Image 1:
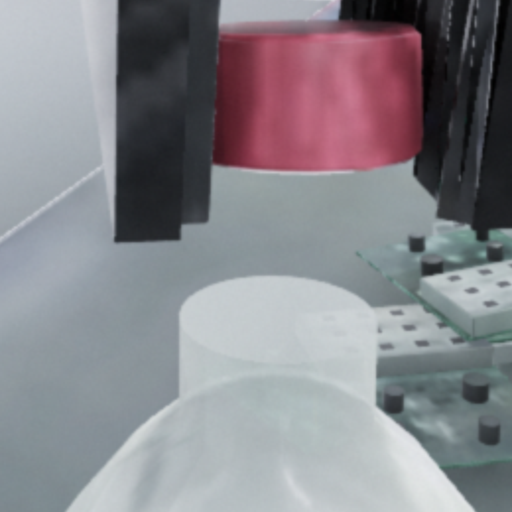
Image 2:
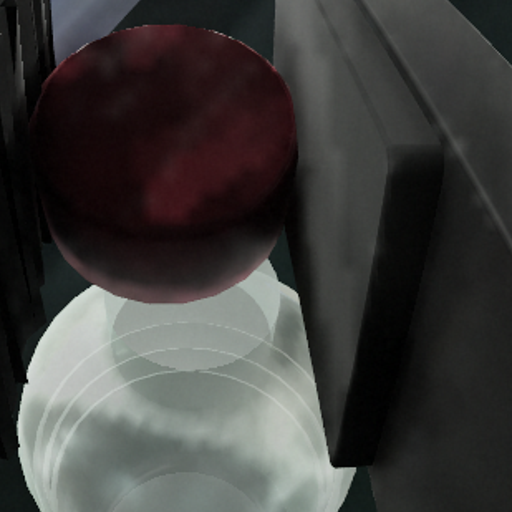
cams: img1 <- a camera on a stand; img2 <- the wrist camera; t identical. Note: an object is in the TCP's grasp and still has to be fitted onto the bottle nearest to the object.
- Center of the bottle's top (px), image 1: [277, 315]
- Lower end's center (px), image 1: [305, 154]
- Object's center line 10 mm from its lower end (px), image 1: [303, 62]
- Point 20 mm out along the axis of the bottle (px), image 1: [280, 142]
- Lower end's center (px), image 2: [166, 198]
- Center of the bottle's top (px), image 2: [192, 291]
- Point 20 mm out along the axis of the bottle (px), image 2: [193, 184]
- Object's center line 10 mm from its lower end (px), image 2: [164, 141]
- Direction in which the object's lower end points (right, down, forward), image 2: [0.00, 0.54, 0.84]
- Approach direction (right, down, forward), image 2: [0.01, 0.66, 0.76]
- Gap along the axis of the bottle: 18.4 mm
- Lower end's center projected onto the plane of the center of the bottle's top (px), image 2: [169, 294]
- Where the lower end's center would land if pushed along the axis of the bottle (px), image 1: [301, 312]
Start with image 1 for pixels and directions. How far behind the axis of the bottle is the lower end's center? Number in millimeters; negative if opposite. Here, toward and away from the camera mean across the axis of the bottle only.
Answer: 1.1
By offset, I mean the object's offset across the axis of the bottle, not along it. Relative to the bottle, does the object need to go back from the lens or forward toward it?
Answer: Forward toward the lens, 1.1 mm.
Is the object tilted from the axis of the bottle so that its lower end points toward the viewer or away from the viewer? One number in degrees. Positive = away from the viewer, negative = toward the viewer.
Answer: -8
